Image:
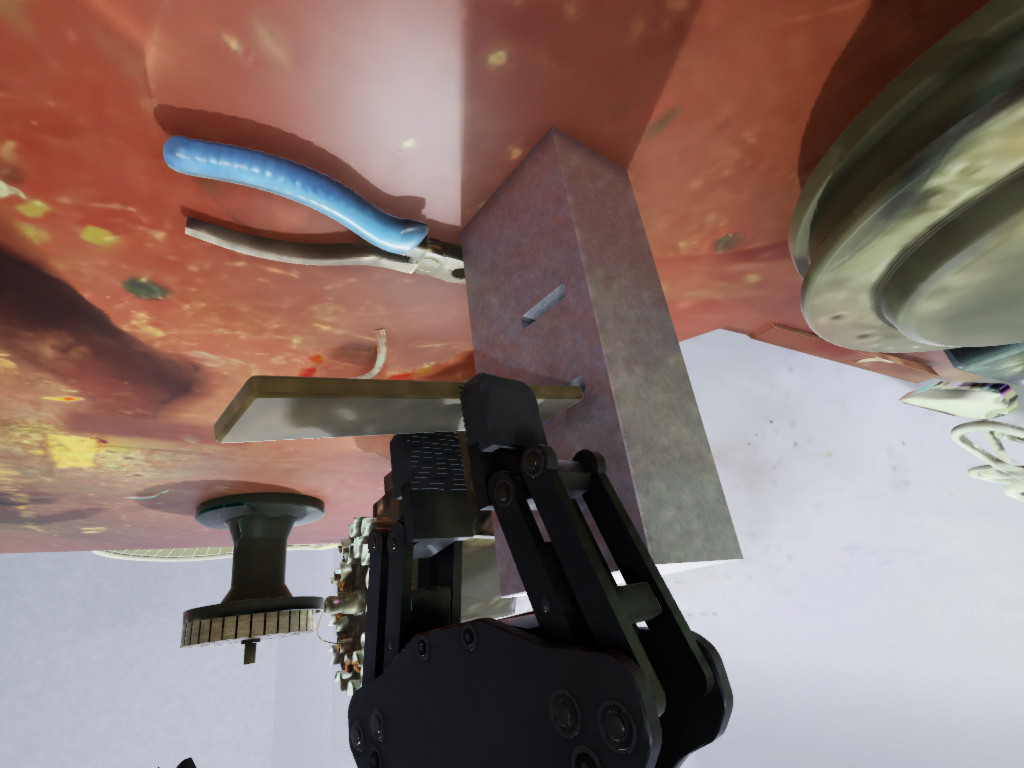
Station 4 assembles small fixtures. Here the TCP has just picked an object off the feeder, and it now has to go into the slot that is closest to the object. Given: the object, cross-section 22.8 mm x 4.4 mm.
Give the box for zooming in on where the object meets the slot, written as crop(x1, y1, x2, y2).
crop(260, 170, 700, 610)
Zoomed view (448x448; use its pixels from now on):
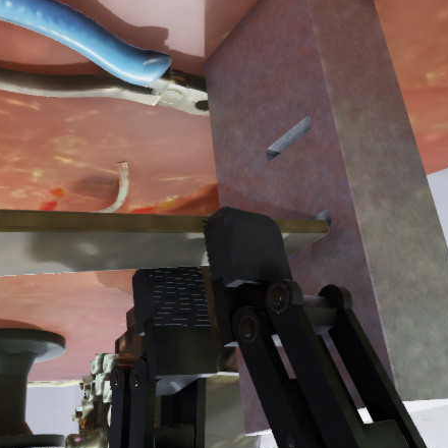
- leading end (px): (302, 241)
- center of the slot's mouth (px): (304, 231)
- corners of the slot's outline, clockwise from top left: (279, 237), (328, 207), (331, 223), (282, 252)
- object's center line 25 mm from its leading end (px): (245, 242)
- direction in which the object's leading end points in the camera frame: [0.70, 0.02, 0.71]
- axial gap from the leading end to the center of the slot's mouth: 3 mm
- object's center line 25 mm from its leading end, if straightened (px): (237, 229)
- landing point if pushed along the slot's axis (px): (310, 242)
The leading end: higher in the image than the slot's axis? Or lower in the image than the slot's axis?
lower
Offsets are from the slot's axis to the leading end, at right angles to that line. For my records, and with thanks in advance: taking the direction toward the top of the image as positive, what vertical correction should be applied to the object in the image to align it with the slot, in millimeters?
+3 mm
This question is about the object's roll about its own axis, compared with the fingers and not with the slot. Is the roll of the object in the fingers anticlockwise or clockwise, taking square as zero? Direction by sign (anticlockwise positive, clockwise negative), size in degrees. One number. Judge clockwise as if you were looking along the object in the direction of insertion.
1.1
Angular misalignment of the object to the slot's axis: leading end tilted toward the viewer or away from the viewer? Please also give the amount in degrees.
away, 9.8°
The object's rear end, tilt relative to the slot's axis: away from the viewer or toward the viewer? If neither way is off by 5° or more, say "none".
toward
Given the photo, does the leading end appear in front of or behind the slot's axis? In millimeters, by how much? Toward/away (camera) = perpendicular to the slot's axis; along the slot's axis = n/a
in front, 4 mm
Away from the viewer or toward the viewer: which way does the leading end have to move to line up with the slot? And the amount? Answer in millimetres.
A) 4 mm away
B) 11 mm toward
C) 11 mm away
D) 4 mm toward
A
